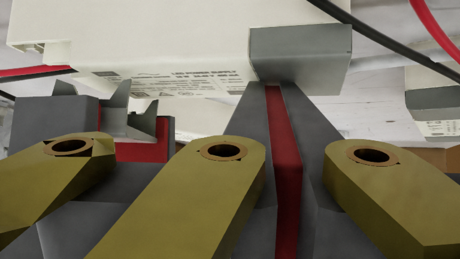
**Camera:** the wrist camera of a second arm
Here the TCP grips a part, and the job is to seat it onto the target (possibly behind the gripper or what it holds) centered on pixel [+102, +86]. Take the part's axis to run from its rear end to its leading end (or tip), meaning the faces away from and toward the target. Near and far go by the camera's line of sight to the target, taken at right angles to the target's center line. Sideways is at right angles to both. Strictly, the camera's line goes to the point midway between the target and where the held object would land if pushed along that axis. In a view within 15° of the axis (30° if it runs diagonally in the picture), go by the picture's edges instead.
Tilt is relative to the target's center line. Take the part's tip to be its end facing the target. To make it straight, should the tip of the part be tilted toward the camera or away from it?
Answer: The tip should be tilted 3° away from the camera.
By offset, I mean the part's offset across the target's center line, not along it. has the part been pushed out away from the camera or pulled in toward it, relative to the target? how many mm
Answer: pulled in toward the camera, 11.4 mm
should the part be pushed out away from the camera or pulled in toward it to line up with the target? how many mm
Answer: pushed out away from the camera, 11.4 mm
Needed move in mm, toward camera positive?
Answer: -11.4 mm
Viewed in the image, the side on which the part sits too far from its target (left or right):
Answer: Right
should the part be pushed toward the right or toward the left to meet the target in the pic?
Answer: toward the left
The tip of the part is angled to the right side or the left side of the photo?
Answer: It is angled to the left side.
